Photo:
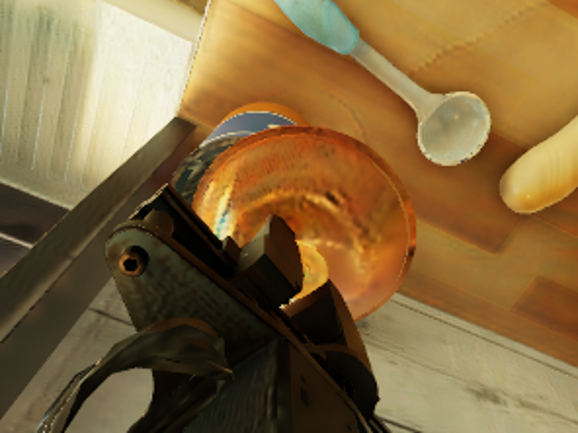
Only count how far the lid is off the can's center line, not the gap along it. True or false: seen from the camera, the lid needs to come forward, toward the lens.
False
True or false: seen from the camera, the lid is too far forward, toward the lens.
True
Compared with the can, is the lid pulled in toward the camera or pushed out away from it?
Pulled in
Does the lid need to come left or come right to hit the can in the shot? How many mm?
Left, 24 mm
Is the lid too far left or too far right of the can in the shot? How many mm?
Right, 24 mm
